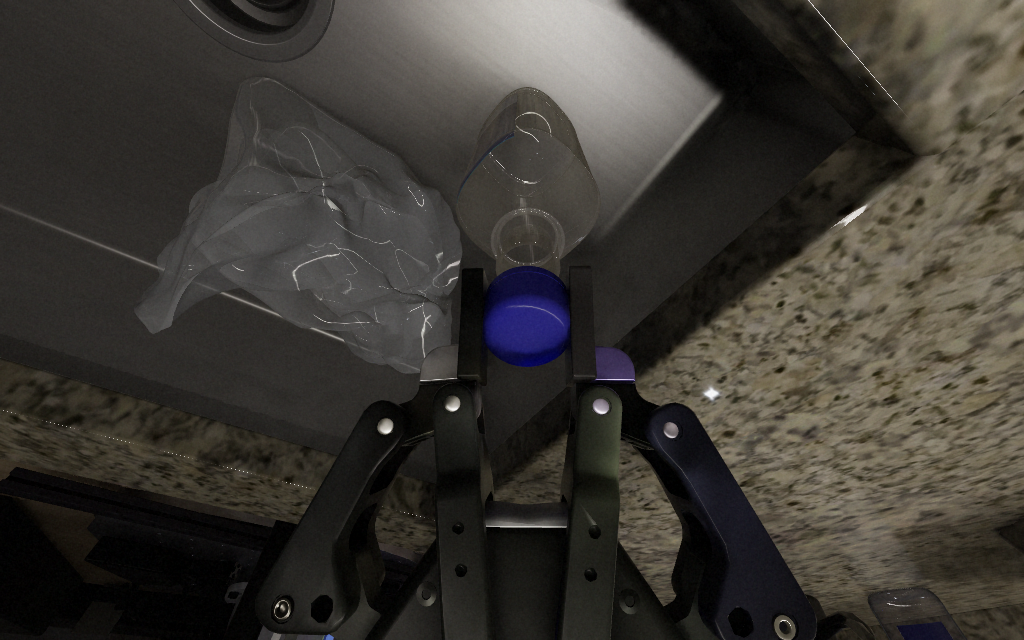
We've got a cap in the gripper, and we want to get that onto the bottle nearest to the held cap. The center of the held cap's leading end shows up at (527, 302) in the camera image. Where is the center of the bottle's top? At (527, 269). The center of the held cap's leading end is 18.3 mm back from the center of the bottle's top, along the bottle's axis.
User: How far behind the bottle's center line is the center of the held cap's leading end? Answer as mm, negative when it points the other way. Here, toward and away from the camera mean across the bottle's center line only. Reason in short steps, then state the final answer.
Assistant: Leading end at (527, 302), bottle at (527, 269)
Gap along the axis ≈ 18.3 mm
Pushed straight on, it lands at (526, 274)
Its miss has a component of 4.6 px away from the viewer
Scale that way ≈ 2.16 px/mm
Offset = 4.6 / 2.16 = 2.1 mm
=> +2.1
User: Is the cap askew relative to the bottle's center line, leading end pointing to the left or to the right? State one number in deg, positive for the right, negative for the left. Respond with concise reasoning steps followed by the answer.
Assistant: Leading end at (527, 302)
10 mm back along its center line: (527, 319)
If it were straight, that would be at (527, 321)
The difference has a component of 0.1 px to the left
At about 2.99 px/mm, that's 0.1 / 2.99 = 0.0 mm
Its back end leans asin(0.0 / 10) = 0° that way
=> 0
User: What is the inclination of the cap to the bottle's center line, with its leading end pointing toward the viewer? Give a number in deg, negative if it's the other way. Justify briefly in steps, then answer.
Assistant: If it were straight, the cap would be seen about 38° from end-on
It's seen about 34° from end-on
Its back end leans 38 - 34 = 4° toward the viewer, so its leading end points away from the viewer
=> -4
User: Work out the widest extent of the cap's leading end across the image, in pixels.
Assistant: 84 px
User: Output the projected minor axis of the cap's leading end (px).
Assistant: 69 px
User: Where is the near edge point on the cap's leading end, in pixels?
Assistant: (526, 265)
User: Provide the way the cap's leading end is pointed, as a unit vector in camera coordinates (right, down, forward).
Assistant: [0.03, -0.60, 0.80]
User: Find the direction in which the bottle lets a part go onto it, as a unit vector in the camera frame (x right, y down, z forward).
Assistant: [0.03, -0.65, 0.76]
